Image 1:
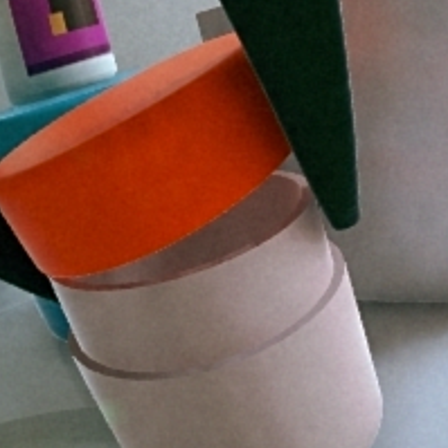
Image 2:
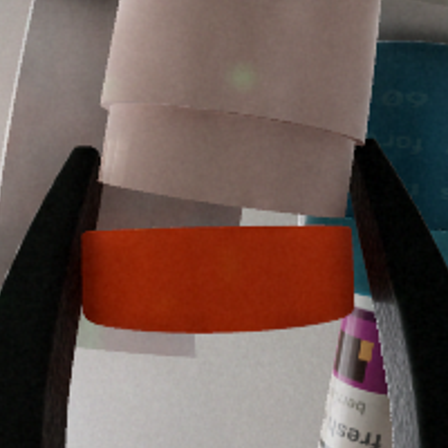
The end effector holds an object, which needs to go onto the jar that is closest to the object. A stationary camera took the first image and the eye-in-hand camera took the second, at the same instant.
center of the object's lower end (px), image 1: (166,184)
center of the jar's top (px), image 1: (177,221)
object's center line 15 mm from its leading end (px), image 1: (125,111)
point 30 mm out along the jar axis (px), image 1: (126,61)
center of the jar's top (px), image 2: (221,199)
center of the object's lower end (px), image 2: (216,233)
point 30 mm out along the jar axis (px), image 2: (200,341)
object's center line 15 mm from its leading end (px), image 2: (218,305)
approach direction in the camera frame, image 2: [0.15, -0.98, 0.11]
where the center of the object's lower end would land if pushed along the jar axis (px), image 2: (221,199)
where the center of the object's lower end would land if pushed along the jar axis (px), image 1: (178,219)
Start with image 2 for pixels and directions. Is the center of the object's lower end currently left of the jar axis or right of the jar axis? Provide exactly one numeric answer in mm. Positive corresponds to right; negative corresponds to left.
0.1
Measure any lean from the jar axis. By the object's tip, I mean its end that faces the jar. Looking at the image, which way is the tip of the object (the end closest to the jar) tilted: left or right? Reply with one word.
left
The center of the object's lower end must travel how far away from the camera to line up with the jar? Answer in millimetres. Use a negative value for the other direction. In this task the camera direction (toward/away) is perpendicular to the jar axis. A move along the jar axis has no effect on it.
-1.0
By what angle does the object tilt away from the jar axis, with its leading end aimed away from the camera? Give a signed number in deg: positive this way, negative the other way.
7.3
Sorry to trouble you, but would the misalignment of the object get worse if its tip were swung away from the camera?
Yes
